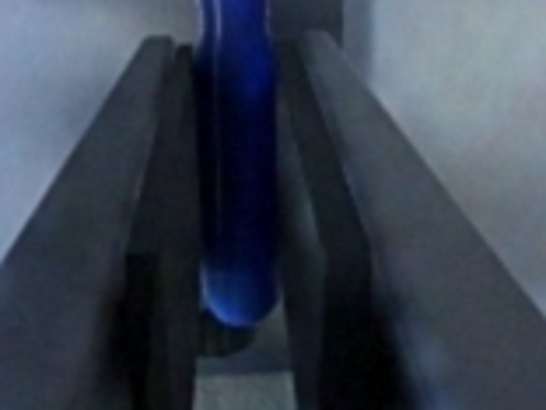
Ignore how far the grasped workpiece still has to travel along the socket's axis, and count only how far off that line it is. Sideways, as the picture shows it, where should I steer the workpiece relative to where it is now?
Further left
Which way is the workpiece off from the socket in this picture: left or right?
right
